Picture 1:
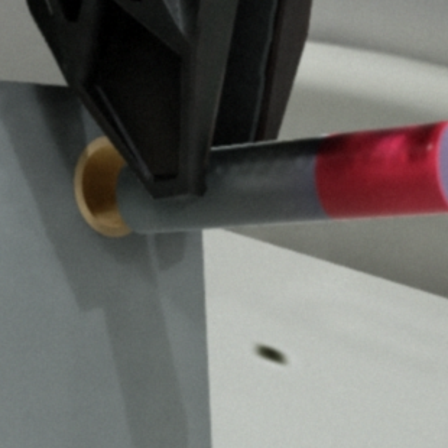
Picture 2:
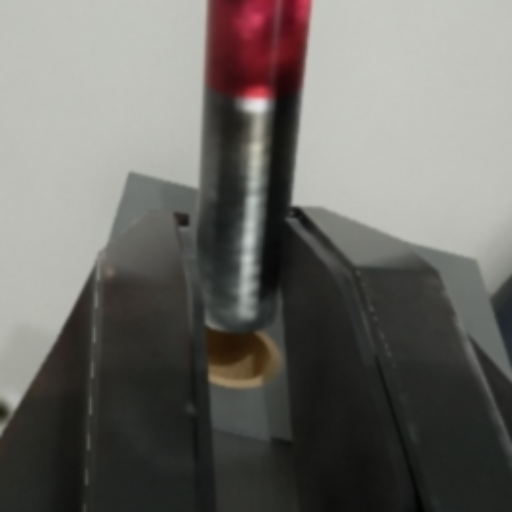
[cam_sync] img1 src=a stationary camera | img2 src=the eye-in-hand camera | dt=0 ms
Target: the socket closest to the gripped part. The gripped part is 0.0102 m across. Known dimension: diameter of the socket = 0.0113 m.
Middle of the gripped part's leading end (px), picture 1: [134, 195]
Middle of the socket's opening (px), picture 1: [113, 186]
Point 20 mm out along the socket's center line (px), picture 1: [221, 172]
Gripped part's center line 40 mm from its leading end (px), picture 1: [427, 169]
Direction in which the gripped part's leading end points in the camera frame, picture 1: [-0.73, 0.05, 0.69]
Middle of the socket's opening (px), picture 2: [225, 348]
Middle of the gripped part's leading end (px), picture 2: [236, 312]
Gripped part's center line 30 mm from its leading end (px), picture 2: [253, 70]
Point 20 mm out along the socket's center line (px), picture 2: [272, 206]
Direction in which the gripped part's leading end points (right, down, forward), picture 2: [-0.02, 0.85, 0.53]
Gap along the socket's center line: 4.3 mm
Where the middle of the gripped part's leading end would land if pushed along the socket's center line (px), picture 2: [227, 340]
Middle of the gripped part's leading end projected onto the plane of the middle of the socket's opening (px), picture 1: [113, 198]
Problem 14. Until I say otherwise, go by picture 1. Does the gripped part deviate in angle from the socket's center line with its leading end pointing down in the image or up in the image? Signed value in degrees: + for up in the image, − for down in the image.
1
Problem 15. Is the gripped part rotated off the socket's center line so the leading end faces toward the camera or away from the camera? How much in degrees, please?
Toward, 12°
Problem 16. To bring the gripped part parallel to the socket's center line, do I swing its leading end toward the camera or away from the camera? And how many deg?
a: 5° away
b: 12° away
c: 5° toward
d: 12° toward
b
